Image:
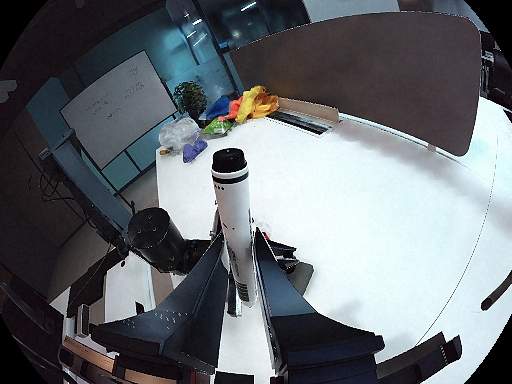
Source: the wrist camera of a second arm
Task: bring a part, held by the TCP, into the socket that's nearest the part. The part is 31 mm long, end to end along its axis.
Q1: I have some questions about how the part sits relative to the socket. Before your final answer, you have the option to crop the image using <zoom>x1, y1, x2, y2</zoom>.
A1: <zoom>230, 210, 330, 310</zoom>
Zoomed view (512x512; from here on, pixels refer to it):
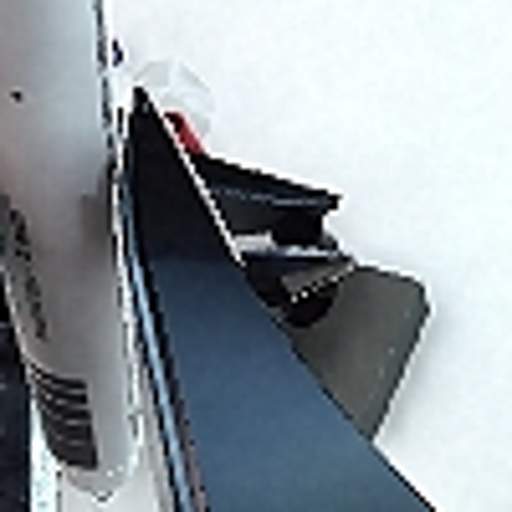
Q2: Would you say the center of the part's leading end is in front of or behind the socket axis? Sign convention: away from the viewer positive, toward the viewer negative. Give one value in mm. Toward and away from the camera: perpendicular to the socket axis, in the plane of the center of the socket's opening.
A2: 2.6
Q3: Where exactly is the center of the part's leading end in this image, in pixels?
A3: [320, 272]
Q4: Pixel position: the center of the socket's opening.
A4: [306, 298]
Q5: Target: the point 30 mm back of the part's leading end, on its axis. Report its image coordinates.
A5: [299, 229]
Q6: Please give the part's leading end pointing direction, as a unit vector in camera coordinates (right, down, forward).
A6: [0.35, 0.69, 0.63]
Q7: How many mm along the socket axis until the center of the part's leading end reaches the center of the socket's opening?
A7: Hard to tell at this size: probably 0 to 12 mm. A closer look would help.
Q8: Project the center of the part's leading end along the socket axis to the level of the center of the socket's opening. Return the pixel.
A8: [325, 280]
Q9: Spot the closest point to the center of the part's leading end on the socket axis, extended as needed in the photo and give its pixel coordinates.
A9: [302, 290]
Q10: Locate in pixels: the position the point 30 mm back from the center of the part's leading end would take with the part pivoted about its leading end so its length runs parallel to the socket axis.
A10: [299, 229]
